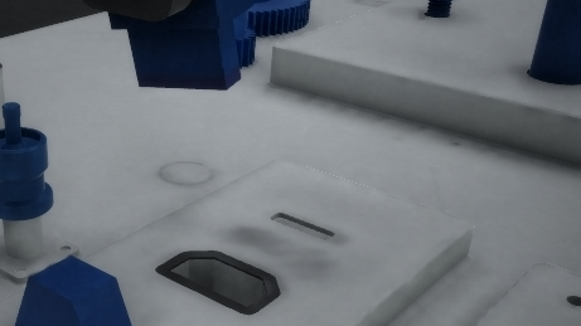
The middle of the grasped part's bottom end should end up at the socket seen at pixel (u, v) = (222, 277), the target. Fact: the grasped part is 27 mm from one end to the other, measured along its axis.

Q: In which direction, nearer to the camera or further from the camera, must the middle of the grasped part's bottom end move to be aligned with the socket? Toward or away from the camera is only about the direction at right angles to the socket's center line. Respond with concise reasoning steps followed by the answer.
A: Lower end at (192, 81), socket at (222, 277)
Gap along the axis ≈ 35.2 mm
Pushed straight in, it lands at (186, 254)
Its miss has a component of 21.3 px further from the camera
Scale that way ≈ 2.69 px/mm
Offset = 21.3 / 2.69 = 7.9 mm
So: Nearer

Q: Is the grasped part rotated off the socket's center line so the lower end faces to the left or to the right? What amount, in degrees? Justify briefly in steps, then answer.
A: Lower end at (192, 81)
10 mm back along its center line: (183, 24)
If it were straight, that would be at (194, 23)
The difference has a component of 11.6 px to the left
At about 5.94 px/mm, that's 11.6 / 5.94 = 2.0 mm
Its tail end leans asin(2.0 / 10) = 12° that way, so its lower end points to the right
So: Right, 12°

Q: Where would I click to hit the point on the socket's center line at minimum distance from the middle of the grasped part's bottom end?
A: (233, 97)
